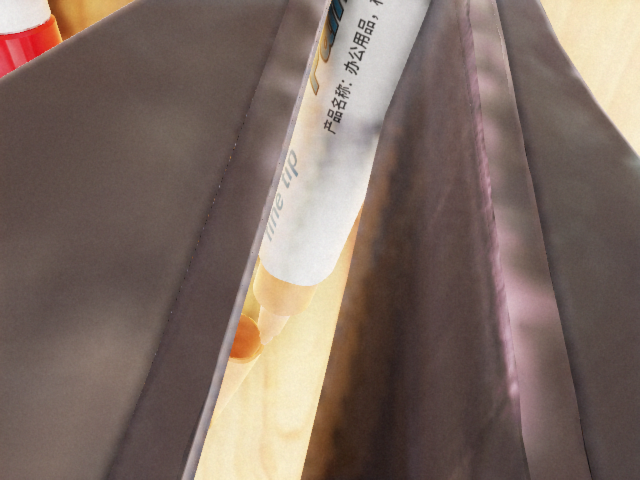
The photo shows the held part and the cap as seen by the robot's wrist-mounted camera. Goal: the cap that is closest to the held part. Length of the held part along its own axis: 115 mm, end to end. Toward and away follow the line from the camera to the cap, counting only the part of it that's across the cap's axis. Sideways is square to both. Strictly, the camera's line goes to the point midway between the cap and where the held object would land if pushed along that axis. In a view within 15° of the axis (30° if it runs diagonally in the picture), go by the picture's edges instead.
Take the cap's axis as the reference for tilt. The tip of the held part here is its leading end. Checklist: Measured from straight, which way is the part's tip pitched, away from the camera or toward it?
The tip is pitched 6° away from the camera.
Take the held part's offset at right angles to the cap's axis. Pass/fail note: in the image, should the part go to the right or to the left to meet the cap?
To the left
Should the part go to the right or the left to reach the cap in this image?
The left
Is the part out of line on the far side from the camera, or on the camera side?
On the camera side, 2.2 mm.
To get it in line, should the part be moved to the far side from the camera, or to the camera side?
To the far side from the camera, 2.2 mm.
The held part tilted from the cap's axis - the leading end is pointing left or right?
Right
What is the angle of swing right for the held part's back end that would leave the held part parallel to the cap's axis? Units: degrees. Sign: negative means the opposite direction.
+8
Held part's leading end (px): x=263, y=342
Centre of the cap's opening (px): x=234, y=334
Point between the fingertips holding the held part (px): x=378, y=12
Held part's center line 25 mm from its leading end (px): x=297, y=252
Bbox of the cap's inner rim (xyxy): [206, 311, 260, 358]
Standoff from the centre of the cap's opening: 4.7 mm
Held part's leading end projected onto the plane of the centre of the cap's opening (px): x=254, y=357
